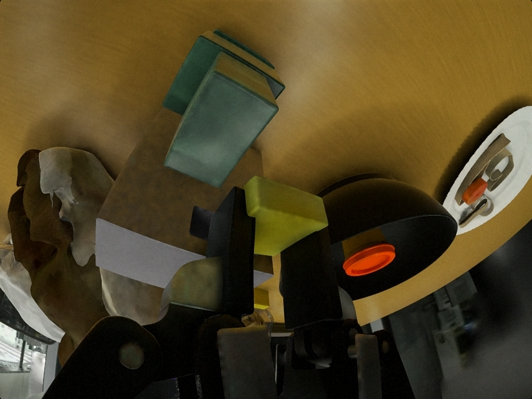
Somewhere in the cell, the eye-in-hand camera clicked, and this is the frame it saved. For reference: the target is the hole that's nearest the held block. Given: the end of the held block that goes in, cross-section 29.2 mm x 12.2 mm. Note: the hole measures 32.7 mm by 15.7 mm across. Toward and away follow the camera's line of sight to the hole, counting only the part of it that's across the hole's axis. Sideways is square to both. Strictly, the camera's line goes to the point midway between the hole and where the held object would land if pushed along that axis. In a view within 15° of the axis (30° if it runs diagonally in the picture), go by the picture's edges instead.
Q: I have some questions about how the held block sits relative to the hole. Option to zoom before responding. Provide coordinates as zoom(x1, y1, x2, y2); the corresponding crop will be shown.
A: zoom(150, 120, 340, 310)
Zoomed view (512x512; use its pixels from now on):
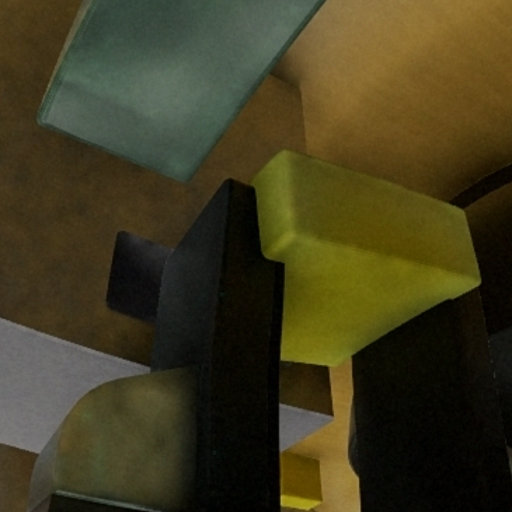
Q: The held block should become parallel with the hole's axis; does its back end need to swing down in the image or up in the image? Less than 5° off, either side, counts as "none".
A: none
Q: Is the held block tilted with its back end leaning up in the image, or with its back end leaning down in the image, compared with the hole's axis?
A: down
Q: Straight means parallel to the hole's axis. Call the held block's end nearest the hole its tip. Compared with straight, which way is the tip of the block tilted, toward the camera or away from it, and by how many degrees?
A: Away from the camera, 8°
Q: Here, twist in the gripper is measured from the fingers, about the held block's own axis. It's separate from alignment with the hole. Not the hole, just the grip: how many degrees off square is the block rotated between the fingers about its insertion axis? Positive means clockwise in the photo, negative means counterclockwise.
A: -7°
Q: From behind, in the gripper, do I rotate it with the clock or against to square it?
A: with
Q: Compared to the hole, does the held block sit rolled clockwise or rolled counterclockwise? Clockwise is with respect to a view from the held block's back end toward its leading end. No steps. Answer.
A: counterclockwise
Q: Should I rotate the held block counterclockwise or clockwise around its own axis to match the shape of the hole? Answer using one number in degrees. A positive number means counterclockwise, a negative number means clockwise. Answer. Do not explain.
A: -7
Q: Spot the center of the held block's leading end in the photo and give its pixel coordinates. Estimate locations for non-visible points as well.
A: (255, 324)
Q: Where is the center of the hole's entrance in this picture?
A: (206, 299)
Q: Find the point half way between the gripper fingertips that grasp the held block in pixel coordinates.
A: (315, 263)
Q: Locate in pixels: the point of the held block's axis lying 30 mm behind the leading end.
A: (376, 228)
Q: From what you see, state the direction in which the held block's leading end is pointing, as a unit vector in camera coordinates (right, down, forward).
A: [-0.54, 0.50, 0.67]
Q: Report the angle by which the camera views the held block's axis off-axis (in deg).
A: 37°
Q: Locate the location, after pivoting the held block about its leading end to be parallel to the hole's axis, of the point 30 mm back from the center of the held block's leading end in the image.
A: (383, 206)
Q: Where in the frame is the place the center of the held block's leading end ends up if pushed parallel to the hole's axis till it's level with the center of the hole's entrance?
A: (239, 338)
